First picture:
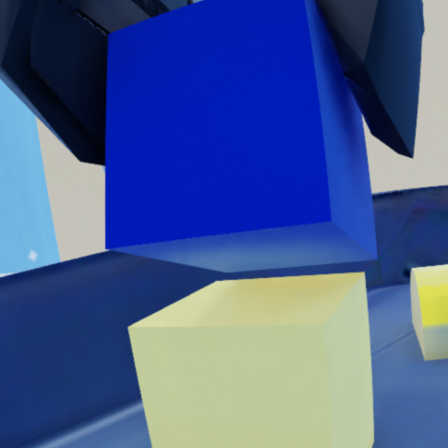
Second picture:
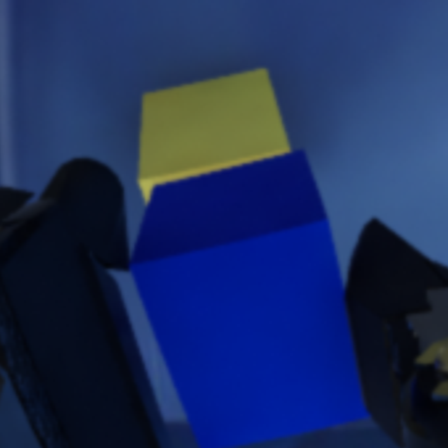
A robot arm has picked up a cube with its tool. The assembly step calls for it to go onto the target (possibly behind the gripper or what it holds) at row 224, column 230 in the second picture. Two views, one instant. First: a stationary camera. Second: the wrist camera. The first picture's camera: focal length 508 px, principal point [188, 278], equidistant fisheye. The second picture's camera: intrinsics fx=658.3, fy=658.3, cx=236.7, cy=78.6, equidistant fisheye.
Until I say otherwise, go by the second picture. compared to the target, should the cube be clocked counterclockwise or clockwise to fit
clockwise

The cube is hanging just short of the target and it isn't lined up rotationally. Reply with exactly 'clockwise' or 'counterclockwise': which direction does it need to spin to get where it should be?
clockwise

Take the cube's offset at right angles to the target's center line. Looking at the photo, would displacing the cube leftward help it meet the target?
Yes

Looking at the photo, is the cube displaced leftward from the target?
No

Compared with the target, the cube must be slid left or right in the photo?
Left

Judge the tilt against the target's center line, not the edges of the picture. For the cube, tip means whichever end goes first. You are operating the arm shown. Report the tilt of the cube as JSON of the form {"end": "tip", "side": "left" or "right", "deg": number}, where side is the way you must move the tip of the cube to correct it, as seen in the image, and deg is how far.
{"end": "tip", "side": "left", "deg": 2}

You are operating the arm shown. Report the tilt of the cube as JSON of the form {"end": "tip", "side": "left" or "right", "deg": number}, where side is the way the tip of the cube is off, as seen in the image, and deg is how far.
{"end": "tip", "side": "right", "deg": 2}

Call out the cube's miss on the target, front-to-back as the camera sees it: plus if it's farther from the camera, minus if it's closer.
+2 mm

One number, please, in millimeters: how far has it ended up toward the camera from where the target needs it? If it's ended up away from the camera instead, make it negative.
-2 mm

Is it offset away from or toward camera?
Away

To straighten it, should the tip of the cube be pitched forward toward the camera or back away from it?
The tip should be pitched forward toward the camera.

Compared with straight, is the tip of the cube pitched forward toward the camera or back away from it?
The tip is pitched back away from the camera.

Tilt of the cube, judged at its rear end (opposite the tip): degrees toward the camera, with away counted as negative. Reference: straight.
16°
